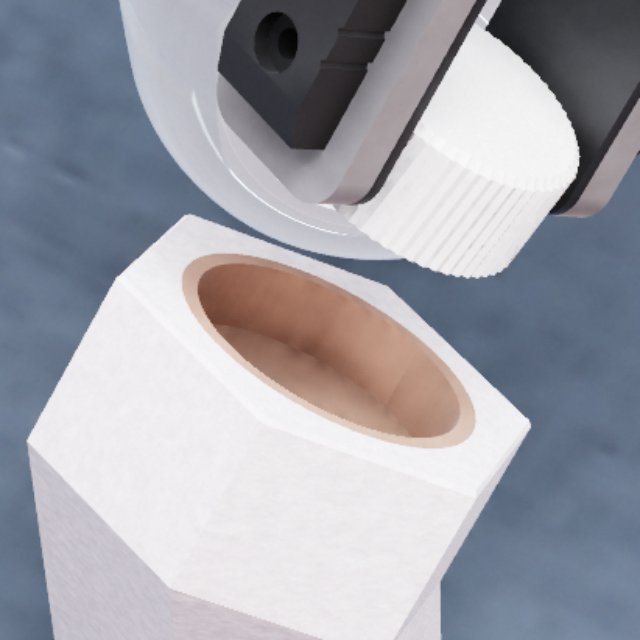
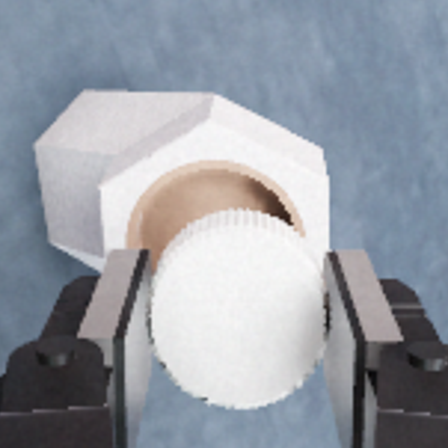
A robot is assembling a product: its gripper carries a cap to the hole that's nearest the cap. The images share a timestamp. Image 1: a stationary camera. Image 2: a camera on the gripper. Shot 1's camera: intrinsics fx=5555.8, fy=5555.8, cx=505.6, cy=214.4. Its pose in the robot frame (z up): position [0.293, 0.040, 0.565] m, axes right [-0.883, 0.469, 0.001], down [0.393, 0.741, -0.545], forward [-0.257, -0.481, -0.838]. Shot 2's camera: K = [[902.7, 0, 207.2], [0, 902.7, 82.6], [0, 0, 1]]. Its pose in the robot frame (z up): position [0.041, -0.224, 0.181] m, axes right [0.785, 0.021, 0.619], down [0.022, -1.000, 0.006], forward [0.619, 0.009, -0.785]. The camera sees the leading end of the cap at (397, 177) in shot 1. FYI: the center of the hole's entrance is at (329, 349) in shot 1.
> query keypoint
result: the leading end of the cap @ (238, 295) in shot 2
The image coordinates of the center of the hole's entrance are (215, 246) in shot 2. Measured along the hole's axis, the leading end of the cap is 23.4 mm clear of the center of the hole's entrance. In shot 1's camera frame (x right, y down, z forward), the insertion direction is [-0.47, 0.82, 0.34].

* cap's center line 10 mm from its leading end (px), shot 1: (447, 112)
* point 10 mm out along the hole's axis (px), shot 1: (371, 276)
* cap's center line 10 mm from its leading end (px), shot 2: (238, 311)
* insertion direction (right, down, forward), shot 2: [0.06, -0.21, 0.98]
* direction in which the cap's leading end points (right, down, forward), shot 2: [0.04, -0.04, 1.00]
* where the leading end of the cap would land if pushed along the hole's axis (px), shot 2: (242, 244)
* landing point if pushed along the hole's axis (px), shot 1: (299, 350)
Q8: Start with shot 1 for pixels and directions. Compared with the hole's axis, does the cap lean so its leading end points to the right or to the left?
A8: left
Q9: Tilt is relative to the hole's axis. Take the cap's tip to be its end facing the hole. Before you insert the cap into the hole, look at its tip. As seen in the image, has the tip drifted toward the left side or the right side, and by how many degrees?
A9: The left side, 7 degrees
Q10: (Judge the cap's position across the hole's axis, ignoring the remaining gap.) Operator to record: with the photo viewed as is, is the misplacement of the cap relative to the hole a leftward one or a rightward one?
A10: Leftward
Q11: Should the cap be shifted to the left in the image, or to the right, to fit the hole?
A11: It should be shifted to the right.
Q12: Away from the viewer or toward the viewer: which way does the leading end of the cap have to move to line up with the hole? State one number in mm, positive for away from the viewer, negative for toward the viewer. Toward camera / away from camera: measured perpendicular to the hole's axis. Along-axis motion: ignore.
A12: 4.6
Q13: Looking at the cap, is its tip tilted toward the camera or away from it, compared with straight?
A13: away
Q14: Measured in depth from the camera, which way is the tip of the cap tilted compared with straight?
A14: Away from the camera
